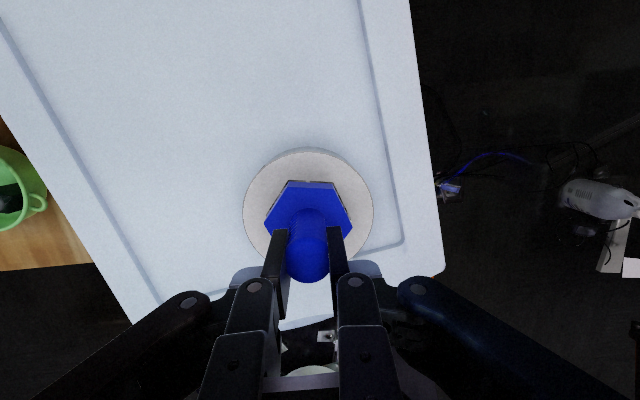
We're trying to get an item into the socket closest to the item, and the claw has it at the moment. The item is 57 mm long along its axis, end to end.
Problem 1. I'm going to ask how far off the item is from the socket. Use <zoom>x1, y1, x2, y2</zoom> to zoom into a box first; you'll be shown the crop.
<zoom>220, 130, 380, 290</zoom>
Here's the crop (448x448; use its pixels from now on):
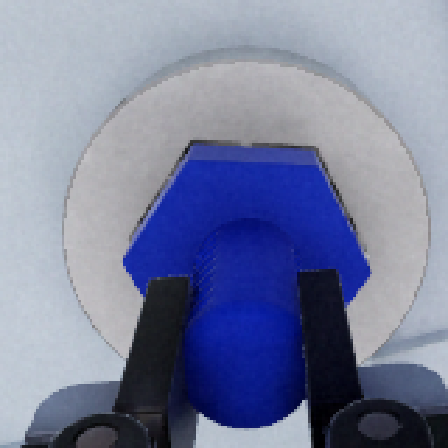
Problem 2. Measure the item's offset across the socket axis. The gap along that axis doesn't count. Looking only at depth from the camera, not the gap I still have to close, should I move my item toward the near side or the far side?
Toward the far side.
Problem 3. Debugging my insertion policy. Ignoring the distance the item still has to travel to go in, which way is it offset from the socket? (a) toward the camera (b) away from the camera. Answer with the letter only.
a
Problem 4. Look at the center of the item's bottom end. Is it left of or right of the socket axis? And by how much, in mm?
0.0 mm
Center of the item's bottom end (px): (248, 244)
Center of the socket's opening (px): (248, 244)
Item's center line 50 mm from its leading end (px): (248, 357)
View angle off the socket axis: 22 deg
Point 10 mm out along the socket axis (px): (248, 260)
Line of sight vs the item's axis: 21 deg
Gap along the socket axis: 11.3 mm
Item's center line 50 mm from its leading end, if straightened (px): (248, 359)
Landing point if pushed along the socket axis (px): (248, 227)
